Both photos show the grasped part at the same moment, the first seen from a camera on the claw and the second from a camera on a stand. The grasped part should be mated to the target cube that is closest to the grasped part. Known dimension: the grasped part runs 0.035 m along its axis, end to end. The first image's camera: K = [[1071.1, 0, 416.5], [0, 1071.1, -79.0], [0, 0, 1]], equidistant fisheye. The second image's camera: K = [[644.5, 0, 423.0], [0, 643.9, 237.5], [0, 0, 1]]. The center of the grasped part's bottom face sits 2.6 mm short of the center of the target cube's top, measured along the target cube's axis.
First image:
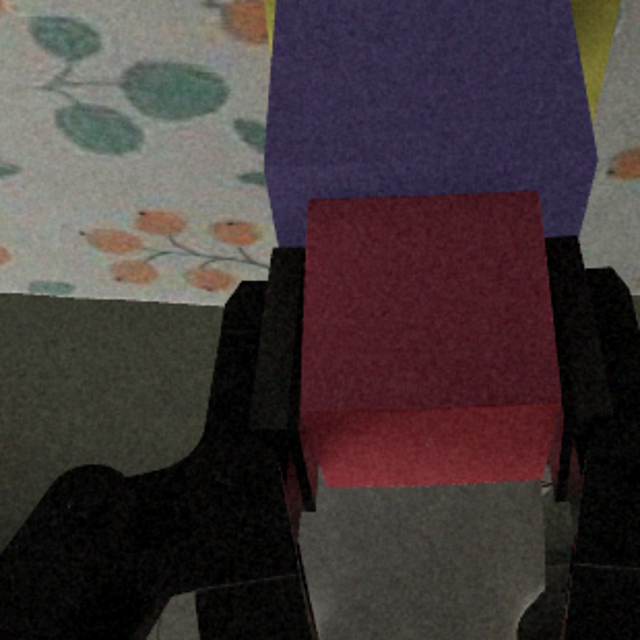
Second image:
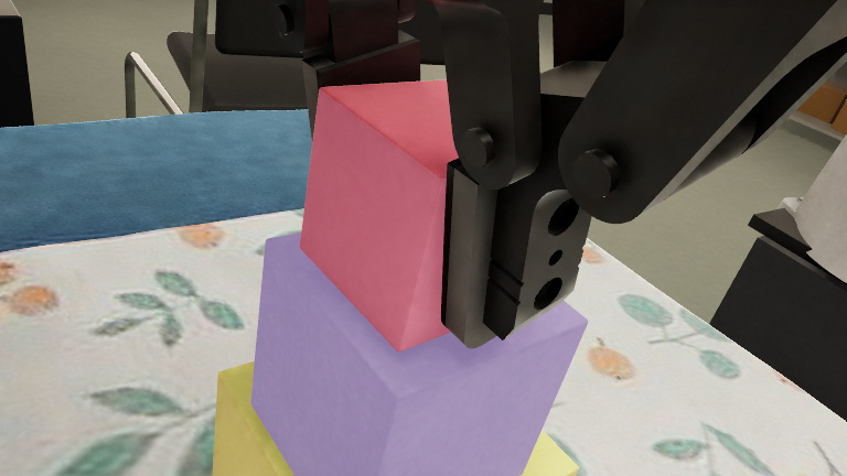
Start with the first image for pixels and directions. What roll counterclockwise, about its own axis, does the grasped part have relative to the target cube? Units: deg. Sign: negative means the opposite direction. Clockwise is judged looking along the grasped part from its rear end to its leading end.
2
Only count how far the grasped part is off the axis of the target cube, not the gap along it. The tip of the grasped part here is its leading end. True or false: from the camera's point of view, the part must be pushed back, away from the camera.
True
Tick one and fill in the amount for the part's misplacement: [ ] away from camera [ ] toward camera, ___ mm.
Toward camera, 4.4 mm
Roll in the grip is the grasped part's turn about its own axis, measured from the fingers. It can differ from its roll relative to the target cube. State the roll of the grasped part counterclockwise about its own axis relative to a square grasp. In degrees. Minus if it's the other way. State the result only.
0
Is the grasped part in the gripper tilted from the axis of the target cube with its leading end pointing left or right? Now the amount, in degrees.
0°
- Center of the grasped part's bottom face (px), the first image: (425, 251)
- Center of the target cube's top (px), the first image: (429, 250)
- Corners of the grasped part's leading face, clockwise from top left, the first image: (307, 197), (538, 188), (526, 295), (328, 302)
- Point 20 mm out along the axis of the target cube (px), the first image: (434, 359)
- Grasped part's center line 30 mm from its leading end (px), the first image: (431, 423)
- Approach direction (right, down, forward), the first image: [-0.03, -0.68, 0.74]
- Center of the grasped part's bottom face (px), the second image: (414, 275)
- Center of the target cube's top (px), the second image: (426, 278)
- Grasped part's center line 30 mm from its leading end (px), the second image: (447, 142)
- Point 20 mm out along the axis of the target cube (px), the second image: (447, 196)
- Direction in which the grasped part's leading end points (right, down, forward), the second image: [-0.20, 0.83, 0.52]
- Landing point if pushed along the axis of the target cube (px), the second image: (412, 285)
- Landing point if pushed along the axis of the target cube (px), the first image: (424, 237)
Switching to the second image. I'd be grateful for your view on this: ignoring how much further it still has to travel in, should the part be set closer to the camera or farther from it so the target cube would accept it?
farther
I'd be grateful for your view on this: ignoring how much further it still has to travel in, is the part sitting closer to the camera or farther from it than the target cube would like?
closer
